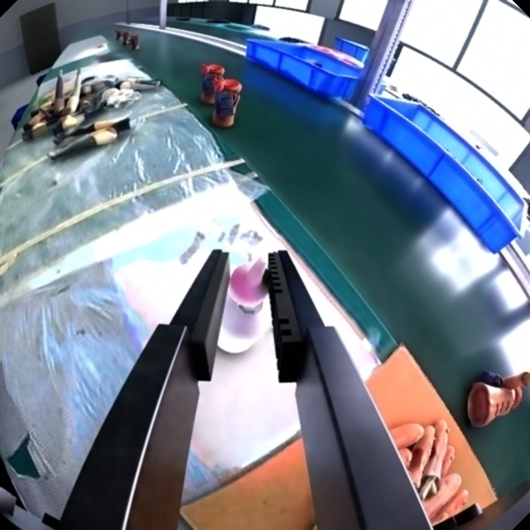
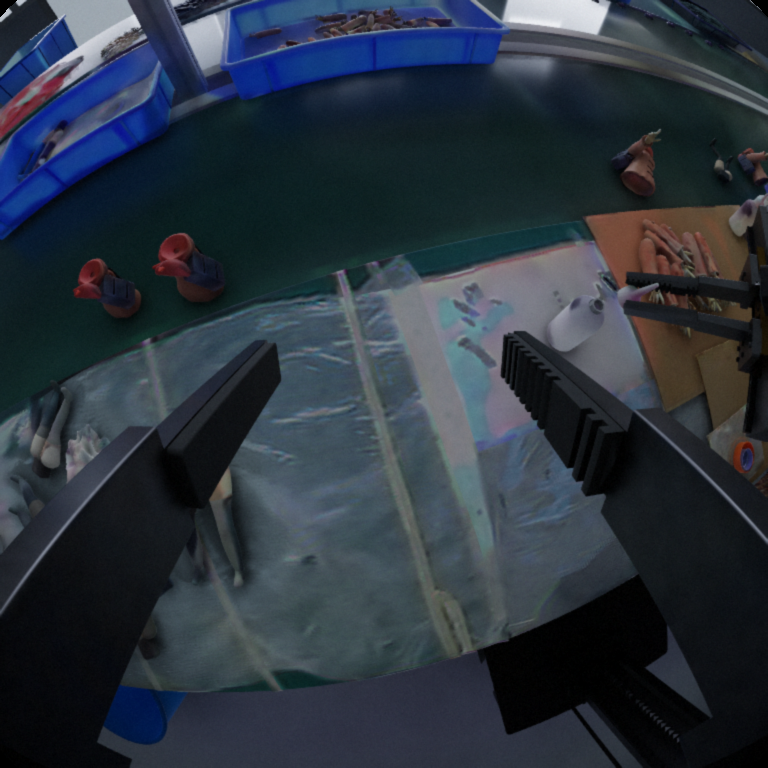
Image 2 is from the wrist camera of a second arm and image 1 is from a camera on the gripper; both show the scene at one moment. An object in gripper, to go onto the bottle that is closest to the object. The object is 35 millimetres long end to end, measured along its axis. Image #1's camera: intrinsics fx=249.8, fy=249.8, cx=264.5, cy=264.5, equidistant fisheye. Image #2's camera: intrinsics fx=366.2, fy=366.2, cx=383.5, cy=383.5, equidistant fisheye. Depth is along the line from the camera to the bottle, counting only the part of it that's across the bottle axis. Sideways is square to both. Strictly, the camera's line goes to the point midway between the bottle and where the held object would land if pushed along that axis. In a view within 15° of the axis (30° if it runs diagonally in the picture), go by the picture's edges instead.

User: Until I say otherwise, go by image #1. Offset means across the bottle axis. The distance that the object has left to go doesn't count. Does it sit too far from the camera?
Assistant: No.
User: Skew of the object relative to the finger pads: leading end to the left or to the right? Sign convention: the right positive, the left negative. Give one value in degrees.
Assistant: -7.4
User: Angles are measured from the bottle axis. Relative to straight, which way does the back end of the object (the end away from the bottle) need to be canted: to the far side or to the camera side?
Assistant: Far side
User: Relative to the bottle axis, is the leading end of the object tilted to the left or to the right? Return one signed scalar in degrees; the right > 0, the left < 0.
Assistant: -3.7
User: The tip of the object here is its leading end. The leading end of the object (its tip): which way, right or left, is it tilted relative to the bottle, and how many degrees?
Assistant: Left, 3.7°
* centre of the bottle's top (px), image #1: (250, 299)
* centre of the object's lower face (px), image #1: (248, 287)
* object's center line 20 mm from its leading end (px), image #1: (254, 273)
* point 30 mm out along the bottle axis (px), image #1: (258, 271)
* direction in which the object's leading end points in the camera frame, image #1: [-0.18, 0.32, 0.93]
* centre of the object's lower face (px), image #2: (623, 299)
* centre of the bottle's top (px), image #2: (598, 304)
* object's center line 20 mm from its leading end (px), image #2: (642, 291)
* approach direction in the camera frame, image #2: [0.01, 0.17, 0.99]
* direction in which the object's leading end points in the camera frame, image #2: [-0.20, 0.12, 0.97]
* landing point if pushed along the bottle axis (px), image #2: (605, 312)
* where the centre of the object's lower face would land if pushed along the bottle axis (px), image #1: (242, 311)
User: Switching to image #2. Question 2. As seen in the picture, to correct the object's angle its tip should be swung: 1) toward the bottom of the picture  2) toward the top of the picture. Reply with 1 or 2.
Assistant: 1
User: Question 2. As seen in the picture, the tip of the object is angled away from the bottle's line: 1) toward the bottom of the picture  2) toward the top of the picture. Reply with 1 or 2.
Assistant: 2
